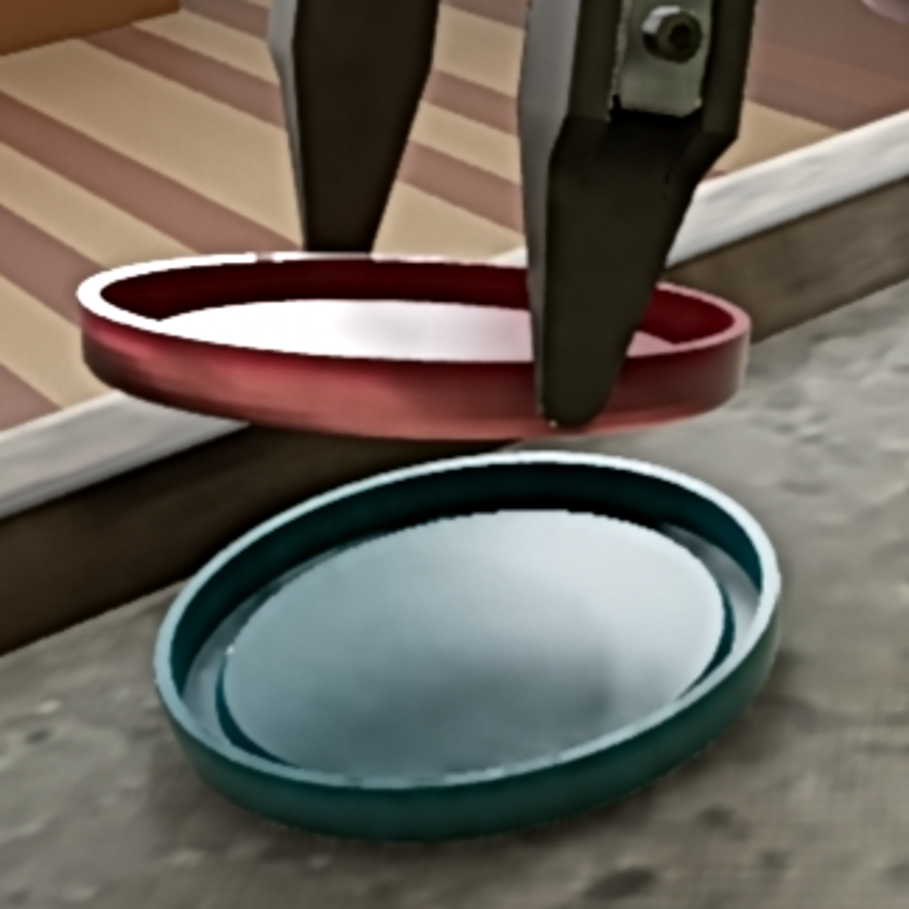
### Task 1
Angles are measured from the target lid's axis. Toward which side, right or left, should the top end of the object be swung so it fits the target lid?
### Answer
left
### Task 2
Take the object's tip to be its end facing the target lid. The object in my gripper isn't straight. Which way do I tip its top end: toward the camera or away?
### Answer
Toward the camera.
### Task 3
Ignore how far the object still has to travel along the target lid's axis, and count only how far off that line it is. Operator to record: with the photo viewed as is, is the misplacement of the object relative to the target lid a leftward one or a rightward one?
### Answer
Leftward
